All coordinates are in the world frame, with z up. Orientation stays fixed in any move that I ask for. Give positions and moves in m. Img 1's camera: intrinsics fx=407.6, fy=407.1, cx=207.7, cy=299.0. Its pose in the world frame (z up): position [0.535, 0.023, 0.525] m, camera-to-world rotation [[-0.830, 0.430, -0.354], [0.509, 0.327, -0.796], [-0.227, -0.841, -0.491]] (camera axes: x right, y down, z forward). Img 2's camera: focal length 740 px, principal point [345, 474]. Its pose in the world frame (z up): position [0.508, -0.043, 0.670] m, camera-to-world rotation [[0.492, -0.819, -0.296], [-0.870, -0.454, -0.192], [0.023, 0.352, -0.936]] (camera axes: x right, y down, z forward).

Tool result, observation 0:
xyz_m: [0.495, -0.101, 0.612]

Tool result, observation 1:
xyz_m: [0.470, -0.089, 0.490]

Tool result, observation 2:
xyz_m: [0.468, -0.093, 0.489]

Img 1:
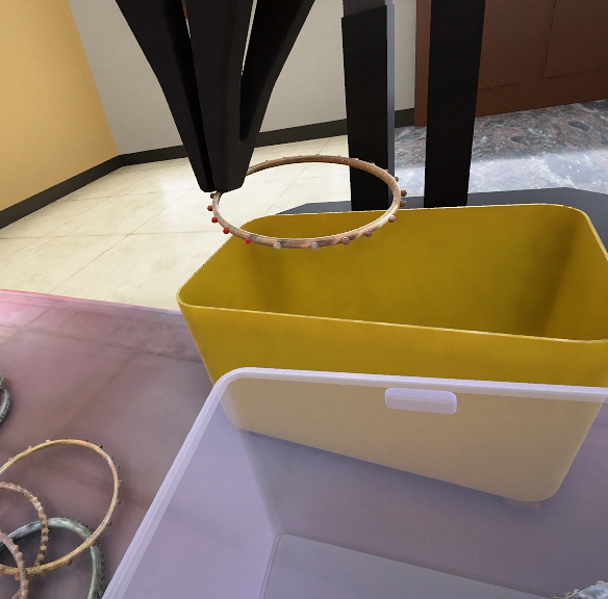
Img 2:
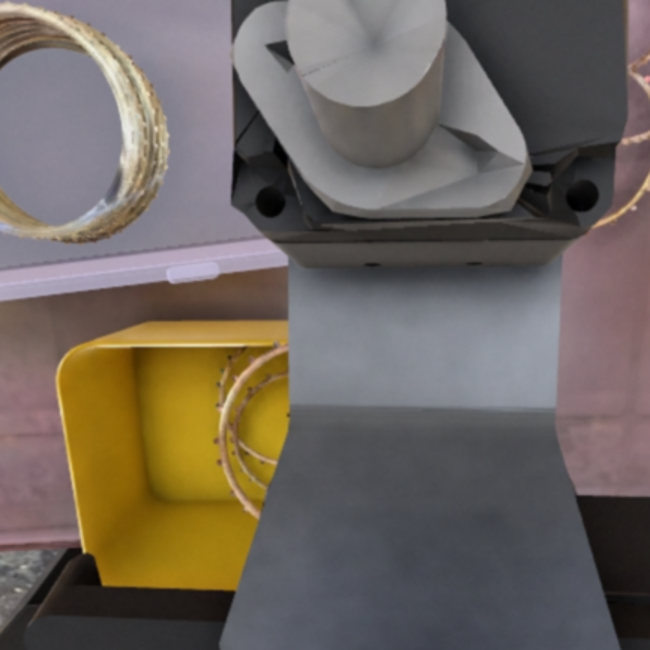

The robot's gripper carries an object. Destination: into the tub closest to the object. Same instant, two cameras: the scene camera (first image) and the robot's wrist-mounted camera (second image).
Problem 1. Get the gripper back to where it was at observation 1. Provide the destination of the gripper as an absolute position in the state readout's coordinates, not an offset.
[0.470, -0.089, 0.490]

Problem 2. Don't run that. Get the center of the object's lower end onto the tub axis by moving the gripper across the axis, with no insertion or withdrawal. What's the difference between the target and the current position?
[-0.024, 0.003, 0.000]

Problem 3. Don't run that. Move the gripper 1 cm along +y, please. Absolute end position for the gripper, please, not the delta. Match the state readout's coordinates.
[0.468, -0.083, 0.489]
